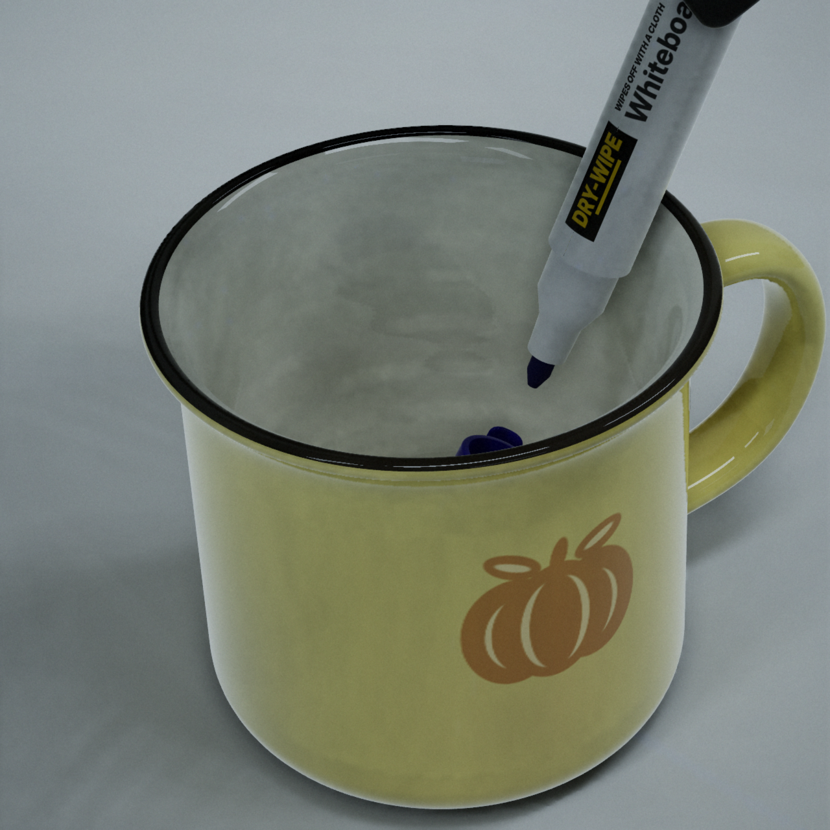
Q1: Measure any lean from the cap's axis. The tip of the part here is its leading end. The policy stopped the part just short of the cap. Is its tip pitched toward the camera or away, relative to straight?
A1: Its tip is pitched away from the camera.
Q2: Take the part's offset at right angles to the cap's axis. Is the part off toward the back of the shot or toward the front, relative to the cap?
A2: Toward the back
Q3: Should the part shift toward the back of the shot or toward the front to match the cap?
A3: Toward the front
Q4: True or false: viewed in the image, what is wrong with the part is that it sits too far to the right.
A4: False
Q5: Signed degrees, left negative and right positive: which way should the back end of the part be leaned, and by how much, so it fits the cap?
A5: +5°
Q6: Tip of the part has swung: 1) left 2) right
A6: 2
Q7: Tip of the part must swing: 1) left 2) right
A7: 1
